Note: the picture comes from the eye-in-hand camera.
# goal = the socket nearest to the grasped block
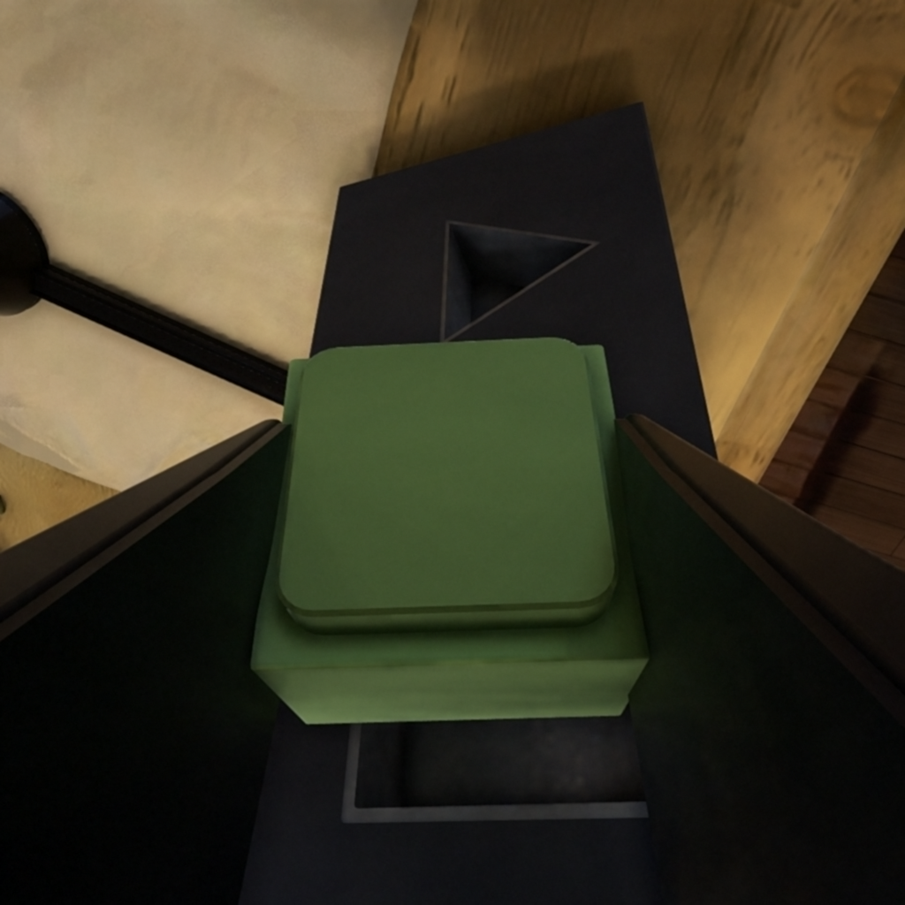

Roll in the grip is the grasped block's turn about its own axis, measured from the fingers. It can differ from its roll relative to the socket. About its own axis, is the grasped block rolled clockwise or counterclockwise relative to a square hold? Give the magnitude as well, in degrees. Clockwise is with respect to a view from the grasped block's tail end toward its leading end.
counterclockwise, 2°
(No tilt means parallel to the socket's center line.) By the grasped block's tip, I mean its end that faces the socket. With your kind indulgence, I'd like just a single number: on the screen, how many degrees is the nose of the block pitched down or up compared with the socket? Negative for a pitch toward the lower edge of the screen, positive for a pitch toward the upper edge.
+2°
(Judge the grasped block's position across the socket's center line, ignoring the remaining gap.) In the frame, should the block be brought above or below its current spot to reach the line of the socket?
Below
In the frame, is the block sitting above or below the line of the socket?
Above
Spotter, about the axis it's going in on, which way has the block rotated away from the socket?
Counterclockwise
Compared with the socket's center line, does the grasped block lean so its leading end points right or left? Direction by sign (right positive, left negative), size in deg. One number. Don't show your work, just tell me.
-15
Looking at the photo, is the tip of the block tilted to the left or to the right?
To the left.
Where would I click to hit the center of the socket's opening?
(495,651)
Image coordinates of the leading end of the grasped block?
(458,572)
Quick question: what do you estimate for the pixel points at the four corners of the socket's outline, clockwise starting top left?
(377,542), (624,509), (659,801), (352,808)
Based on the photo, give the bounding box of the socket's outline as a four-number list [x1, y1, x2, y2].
[352, 509, 659, 808]
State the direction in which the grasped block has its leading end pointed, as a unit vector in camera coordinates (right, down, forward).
[0.05, 0.54, 0.84]
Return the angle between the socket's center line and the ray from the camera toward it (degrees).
24°
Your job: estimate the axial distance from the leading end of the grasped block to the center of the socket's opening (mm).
15.7 mm
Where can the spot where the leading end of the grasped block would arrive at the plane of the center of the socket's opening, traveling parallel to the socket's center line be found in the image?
(496,622)
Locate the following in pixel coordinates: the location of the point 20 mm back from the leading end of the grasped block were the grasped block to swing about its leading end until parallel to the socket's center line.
(389,481)
